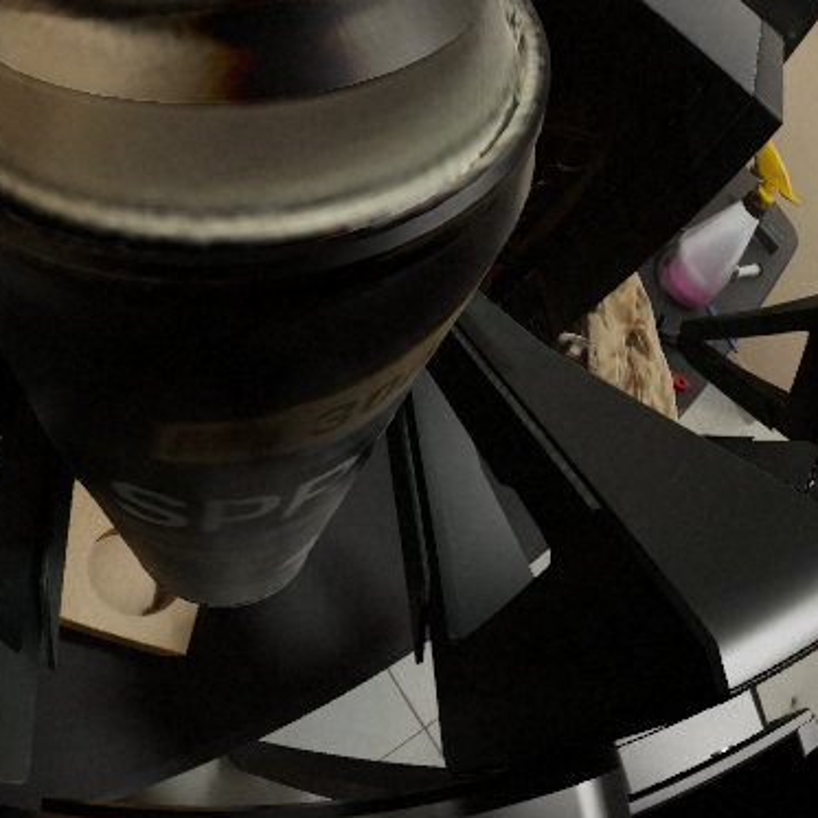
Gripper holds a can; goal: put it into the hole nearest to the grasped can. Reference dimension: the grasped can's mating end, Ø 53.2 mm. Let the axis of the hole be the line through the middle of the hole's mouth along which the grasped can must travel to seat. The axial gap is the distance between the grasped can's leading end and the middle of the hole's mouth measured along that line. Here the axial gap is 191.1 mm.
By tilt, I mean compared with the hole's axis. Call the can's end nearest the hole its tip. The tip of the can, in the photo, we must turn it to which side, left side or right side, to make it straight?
left
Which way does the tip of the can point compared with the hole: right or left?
Right
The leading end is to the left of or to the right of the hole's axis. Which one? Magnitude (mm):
Left, 11.3 mm
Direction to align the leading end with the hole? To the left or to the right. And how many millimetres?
Right, 11.3 mm
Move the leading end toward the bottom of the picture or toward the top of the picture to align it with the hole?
Up
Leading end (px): x=222, y=517
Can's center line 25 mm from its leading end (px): x=222, y=496
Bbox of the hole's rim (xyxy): [87, 523, 185, 616]
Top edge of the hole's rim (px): x=139, y=523
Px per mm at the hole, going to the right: 1.8
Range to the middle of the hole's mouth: 38.1 cm
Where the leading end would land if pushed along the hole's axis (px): x=114, y=588
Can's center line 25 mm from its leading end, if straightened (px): x=252, y=495
